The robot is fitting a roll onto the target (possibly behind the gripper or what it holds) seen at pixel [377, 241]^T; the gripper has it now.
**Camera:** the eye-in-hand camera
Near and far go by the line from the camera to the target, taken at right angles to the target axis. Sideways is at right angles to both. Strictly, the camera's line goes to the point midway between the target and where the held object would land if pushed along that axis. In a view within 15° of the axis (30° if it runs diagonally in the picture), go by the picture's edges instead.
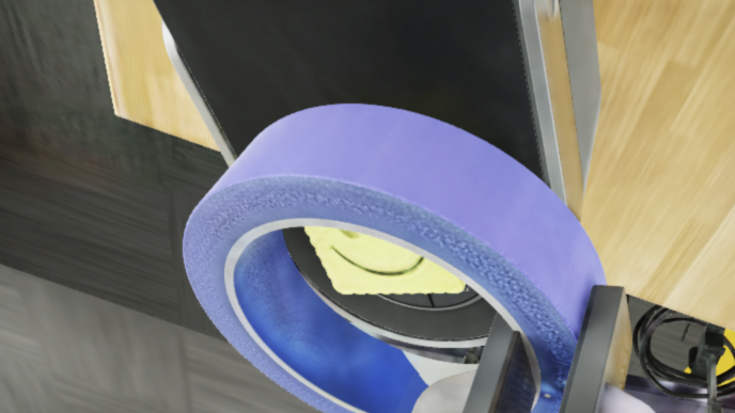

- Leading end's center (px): x=415, y=274
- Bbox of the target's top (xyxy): [279, 173, 467, 295]
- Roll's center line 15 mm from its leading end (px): x=393, y=316
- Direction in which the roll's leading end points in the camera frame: [0.30, -0.74, 0.60]

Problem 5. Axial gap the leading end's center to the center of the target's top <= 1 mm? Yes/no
No
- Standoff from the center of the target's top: 36 mm
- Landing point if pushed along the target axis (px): x=448, y=193
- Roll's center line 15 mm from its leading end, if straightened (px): x=398, y=315

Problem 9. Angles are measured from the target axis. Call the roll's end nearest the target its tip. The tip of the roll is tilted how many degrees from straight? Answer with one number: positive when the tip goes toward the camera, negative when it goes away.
+6°

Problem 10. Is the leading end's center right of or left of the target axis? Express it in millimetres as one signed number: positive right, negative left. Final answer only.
+14

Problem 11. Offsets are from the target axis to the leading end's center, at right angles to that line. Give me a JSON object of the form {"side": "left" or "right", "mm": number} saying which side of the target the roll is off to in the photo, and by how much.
{"side": "right", "mm": 14}

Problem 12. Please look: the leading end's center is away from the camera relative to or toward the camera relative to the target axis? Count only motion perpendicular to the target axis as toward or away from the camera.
Toward

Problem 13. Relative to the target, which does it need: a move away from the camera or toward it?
away

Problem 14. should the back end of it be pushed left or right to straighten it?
right

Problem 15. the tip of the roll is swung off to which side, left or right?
right
